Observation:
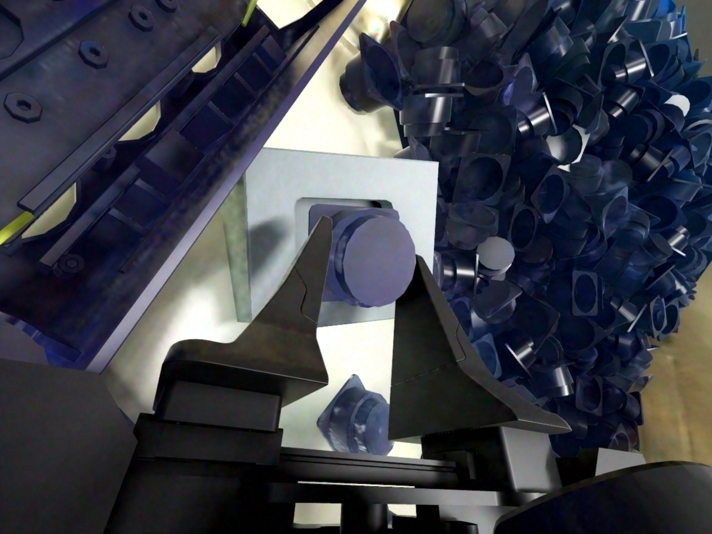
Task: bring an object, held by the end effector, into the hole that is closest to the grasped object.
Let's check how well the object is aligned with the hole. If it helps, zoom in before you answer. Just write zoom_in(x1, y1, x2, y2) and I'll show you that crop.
zoom_in(270, 150, 450, 330)
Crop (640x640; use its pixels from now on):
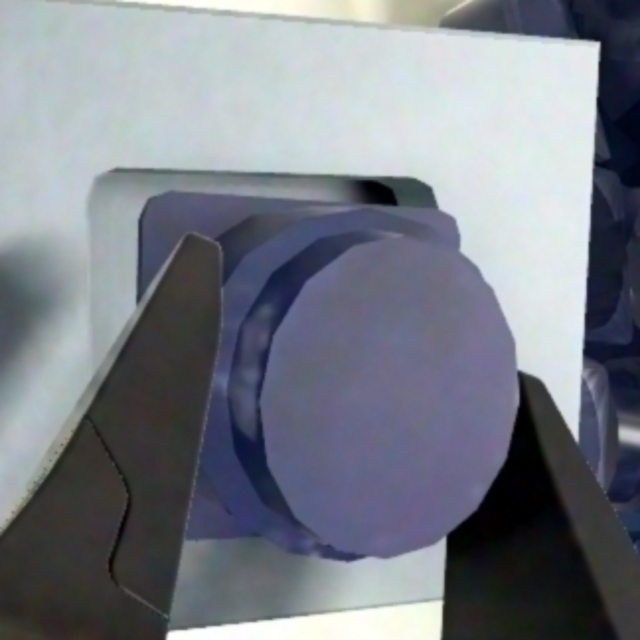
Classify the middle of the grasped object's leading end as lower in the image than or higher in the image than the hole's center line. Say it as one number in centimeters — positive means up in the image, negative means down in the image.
-0.02
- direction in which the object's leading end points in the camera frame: [-0.37, -0.15, 0.92]
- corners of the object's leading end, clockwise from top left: (139, 189), (454, 210), (433, 523), (130, 538)
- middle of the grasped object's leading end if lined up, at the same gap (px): (283, 363)
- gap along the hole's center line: 0.50 cm
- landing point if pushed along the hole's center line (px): (284, 364)
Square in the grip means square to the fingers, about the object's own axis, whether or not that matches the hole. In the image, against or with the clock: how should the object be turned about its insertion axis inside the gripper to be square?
with the clock
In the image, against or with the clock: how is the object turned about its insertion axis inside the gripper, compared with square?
against the clock
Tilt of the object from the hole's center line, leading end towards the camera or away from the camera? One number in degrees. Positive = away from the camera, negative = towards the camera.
-1
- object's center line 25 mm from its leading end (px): (379, 395)
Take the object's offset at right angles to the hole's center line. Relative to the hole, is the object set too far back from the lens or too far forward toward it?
Too far back from the lens, 2.1 mm.
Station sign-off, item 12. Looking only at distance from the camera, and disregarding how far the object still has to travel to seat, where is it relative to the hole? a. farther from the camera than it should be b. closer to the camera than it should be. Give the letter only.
a
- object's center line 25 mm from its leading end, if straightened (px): (376, 396)
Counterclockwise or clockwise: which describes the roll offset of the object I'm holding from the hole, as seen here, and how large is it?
Clockwise, 2°.
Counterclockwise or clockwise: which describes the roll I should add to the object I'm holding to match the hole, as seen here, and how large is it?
Counterclockwise, 2°.
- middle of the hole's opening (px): (271, 358)
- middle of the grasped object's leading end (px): (297, 369)
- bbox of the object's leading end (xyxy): [130, 189, 454, 538]
